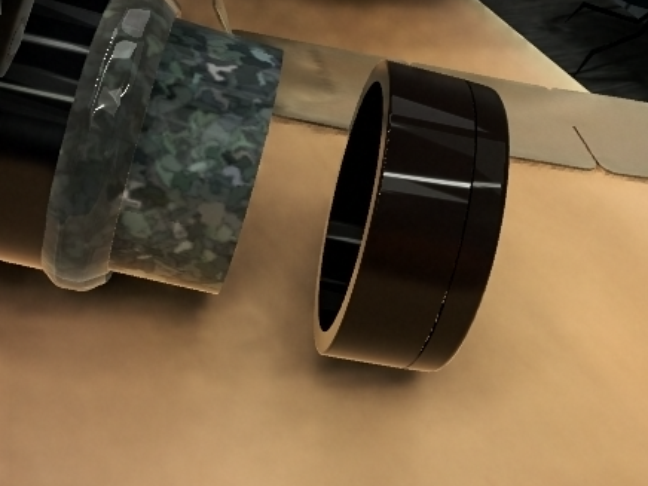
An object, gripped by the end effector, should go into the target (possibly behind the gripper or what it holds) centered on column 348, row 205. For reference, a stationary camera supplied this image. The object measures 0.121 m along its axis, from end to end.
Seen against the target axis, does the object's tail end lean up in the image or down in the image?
Up
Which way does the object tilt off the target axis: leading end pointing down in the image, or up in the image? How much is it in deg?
Down, 3°
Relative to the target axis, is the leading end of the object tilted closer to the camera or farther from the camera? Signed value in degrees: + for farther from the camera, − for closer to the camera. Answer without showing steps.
1
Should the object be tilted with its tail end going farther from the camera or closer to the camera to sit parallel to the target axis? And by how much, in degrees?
Farther, 1°
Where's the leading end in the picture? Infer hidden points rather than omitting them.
x=248, y=170
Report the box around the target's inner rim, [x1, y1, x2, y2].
[318, 81, 382, 330]
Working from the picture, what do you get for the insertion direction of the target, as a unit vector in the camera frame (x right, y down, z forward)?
[0.94, 0.21, 0.26]
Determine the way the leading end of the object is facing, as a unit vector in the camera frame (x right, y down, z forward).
[0.93, 0.25, 0.28]
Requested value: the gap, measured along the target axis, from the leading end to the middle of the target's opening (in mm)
16.9 mm
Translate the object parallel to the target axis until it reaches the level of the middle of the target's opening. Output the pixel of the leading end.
x=349, y=192
